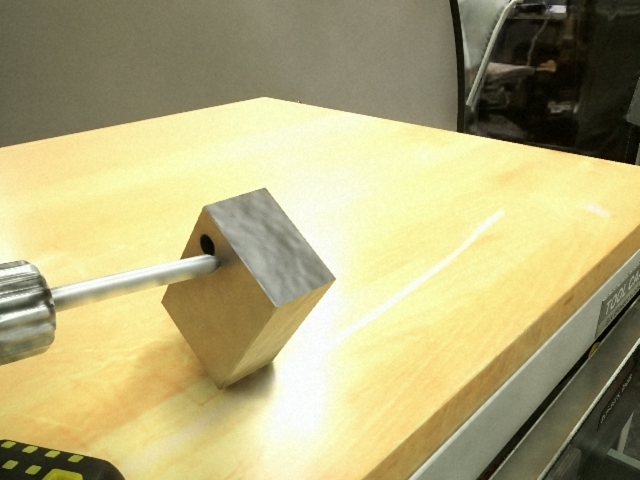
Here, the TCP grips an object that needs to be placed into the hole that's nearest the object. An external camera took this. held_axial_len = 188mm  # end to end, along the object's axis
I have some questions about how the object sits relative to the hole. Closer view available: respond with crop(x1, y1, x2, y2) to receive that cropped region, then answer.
crop(140, 210, 260, 330)
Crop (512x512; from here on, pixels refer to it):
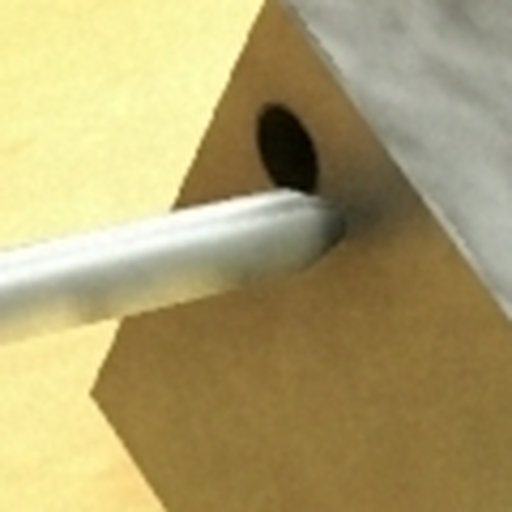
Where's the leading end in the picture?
(334, 222)
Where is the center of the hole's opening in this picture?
(287, 153)
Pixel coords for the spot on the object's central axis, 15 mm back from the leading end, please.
(163, 257)
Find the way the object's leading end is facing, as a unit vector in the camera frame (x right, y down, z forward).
[0.68, -0.14, 0.72]
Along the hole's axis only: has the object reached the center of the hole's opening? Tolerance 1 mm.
yes
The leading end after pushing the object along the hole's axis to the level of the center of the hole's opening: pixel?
(337, 220)
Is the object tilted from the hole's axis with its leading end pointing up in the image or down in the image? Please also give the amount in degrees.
8° down
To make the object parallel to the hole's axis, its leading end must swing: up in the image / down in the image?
up
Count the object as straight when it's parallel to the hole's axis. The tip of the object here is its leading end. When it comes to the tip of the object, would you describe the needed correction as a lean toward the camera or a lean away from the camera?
Toward
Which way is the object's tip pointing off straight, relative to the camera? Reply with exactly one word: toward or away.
away
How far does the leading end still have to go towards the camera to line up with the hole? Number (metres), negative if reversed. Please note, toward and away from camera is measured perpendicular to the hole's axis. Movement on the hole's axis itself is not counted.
-0.0032
